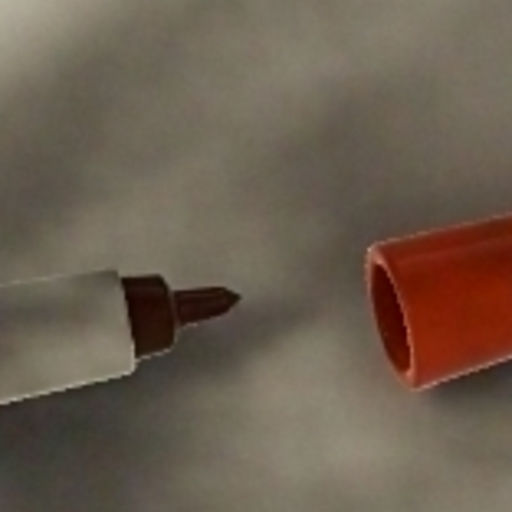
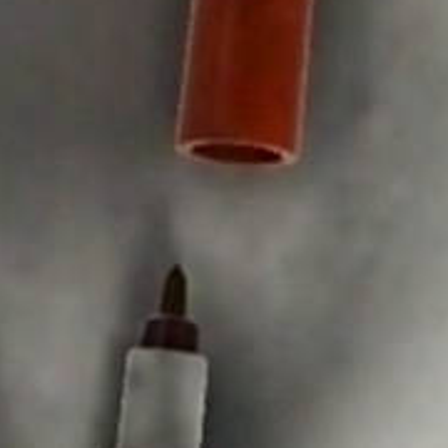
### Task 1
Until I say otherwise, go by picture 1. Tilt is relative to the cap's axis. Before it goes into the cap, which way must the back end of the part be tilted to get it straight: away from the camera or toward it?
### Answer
The back end must be tilted 4° away from the camera.
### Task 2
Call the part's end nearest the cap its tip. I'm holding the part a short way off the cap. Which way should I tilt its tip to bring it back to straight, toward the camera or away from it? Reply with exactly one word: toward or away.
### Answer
toward
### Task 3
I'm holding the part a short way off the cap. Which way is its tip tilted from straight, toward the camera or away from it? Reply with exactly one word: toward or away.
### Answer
away
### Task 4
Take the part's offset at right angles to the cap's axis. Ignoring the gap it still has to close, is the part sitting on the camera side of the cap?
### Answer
No
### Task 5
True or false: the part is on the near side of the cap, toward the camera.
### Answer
False
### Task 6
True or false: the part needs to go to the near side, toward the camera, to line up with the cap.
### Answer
True
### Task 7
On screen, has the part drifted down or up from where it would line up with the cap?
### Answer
Up
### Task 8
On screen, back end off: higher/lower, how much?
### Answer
Higher, 4°
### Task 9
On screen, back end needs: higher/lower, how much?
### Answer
Lower, 4°
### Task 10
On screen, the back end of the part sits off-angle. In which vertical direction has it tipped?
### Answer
Up
